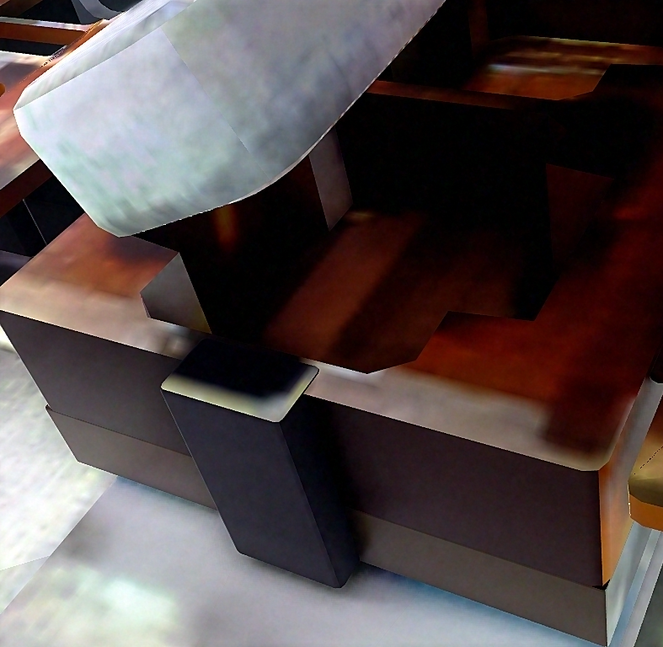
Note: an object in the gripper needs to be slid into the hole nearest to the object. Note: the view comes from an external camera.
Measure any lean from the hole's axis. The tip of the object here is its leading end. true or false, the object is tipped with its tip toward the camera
true
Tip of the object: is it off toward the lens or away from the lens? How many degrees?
Toward the lens, 15°
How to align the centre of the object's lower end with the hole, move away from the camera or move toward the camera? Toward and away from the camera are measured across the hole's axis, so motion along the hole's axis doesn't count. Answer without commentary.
Toward
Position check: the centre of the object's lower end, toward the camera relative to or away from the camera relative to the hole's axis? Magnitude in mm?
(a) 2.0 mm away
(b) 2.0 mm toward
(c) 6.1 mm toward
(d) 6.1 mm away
d
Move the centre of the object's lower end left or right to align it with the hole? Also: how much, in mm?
Right, 9.2 mm
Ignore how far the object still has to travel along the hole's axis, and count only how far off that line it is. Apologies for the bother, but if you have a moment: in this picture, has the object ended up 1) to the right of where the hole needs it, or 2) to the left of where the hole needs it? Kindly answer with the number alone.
2
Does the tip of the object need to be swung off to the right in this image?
No.
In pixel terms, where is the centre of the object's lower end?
(294, 110)
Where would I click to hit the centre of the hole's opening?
(365, 205)
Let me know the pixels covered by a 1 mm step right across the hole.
4.8
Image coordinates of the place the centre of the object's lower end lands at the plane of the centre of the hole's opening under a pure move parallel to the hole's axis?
(318, 200)
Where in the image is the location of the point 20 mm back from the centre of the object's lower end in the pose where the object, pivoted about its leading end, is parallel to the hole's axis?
(268, 13)
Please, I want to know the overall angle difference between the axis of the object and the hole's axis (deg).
24°
